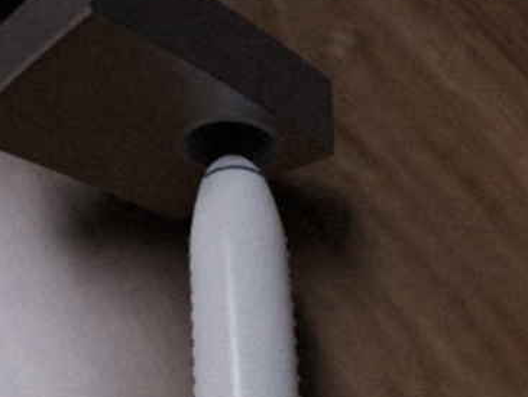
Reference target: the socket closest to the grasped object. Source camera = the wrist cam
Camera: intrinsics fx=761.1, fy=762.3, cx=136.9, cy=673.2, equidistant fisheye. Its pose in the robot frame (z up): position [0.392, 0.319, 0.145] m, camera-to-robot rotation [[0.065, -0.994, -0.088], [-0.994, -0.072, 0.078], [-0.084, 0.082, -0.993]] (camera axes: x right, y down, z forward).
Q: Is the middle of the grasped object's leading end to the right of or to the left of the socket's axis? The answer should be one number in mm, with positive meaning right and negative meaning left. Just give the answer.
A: 0.2

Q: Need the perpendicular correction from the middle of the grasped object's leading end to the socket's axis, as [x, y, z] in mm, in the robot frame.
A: [0.0, 0.2, 0.1]

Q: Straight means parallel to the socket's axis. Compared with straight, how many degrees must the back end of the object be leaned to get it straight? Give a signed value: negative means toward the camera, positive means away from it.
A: +6°

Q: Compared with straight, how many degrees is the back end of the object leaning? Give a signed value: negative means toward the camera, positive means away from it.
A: -6°

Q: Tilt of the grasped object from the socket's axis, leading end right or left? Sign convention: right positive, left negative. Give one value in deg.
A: -5
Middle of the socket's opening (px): (230, 147)
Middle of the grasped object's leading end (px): (231, 159)
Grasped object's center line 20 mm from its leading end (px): (239, 252)
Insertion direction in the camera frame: [0.06, -0.99, -0.09]
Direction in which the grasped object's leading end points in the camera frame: [-0.01, -1.00, 0.02]
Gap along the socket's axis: 2.6 mm
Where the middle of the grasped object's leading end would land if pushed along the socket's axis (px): (231, 147)
